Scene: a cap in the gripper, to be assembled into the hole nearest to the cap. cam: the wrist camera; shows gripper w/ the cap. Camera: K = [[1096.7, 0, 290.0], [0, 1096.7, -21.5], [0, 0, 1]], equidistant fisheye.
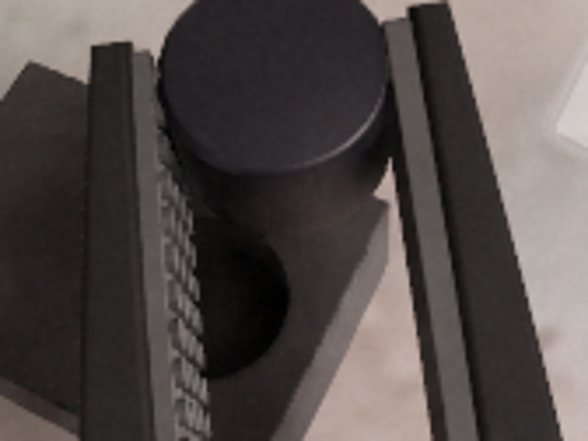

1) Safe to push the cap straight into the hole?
No. Swing the cap's rear end 4 deg to the far side, pivoting on its leading end. Move the cap 16.5 mm left and 2.4 mm to the near side. Then guide it straight in.
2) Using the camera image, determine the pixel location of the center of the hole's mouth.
(199, 296)
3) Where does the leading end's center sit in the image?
(286, 138)
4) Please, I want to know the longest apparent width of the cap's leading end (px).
212 px
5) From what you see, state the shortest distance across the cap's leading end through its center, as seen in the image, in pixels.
190 px
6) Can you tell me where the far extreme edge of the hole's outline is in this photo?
(182, 219)
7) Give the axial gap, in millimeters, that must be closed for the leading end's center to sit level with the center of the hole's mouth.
35.7 mm
